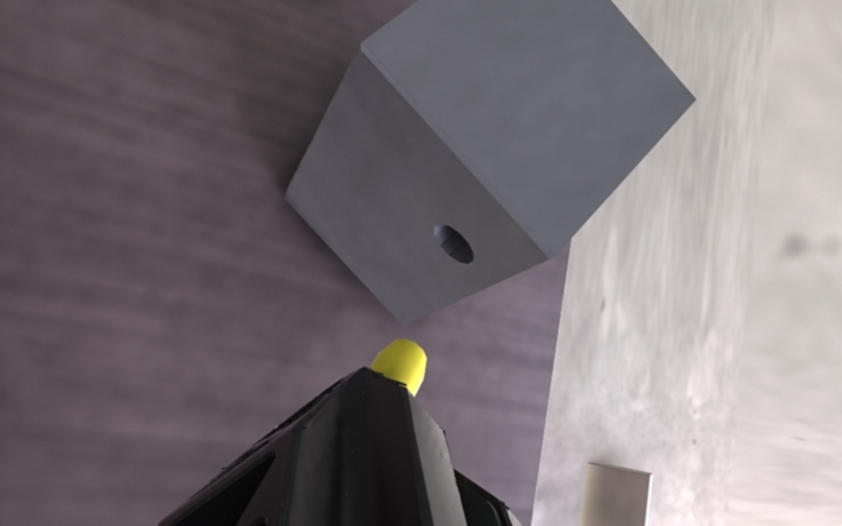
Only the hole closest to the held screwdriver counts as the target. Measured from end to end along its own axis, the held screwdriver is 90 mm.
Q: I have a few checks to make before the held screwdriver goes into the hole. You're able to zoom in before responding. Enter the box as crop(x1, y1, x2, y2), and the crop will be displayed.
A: crop(340, 180, 580, 420)
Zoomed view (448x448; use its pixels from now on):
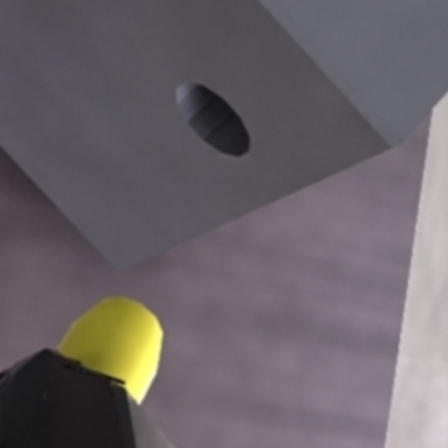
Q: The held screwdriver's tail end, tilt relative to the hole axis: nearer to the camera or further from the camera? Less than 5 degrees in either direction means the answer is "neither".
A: nearer
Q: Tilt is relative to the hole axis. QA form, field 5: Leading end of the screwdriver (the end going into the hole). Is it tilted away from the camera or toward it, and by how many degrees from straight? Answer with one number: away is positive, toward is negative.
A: 26°
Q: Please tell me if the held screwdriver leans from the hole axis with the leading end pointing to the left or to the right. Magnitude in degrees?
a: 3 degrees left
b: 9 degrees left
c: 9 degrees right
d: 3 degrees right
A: b
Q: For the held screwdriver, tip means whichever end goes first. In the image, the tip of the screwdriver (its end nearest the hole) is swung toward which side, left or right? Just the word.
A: left
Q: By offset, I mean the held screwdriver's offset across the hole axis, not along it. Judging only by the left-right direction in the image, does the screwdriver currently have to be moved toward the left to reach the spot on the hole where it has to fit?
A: Yes
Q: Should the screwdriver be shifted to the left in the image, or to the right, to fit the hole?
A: It should be shifted to the left.
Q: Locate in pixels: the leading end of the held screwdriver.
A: [127, 326]
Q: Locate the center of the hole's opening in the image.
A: [212, 119]
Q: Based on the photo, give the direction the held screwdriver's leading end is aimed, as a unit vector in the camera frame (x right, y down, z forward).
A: [0.36, -0.54, 0.76]
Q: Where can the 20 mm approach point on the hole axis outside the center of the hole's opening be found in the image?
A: [71, 260]
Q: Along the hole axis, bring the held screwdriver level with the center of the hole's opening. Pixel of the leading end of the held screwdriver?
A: [272, 173]
